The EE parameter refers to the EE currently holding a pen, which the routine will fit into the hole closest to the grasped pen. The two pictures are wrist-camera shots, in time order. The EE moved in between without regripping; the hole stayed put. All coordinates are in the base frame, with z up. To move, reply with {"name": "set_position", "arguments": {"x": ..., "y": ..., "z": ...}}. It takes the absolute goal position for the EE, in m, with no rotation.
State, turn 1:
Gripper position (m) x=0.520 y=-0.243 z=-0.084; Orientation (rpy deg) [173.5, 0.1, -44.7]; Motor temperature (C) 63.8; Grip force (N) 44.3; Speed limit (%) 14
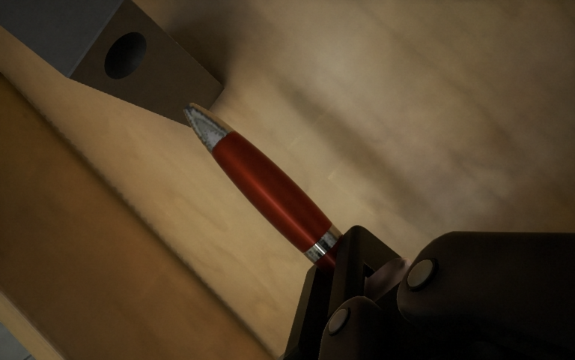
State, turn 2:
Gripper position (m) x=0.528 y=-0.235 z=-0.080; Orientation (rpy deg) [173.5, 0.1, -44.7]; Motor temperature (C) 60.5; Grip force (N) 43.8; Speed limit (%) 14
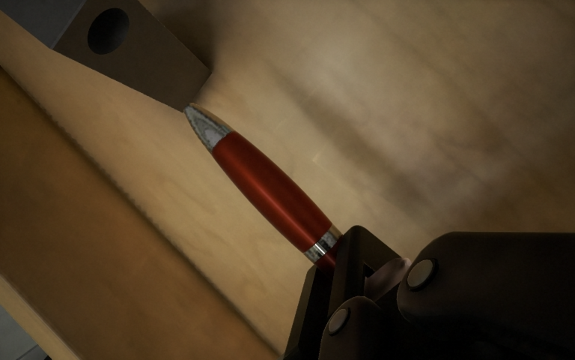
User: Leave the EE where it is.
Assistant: {"name": "set_position", "arguments": {"x": 0.528, "y": -0.235, "z": -0.080}}
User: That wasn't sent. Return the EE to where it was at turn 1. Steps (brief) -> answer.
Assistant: Now at x=0.528 y=-0.235 z=-0.080
Move by x=-0.008 y=-0.008 z=-0.004
x: 0.528 - 0.008 = 0.520
y: -0.235 - 0.008 = -0.243
z: -0.080 - 0.004 = -0.084
=> {"name": "set_position", "arguments": {"x": 0.520, "y": -0.243, "z": -0.084}}
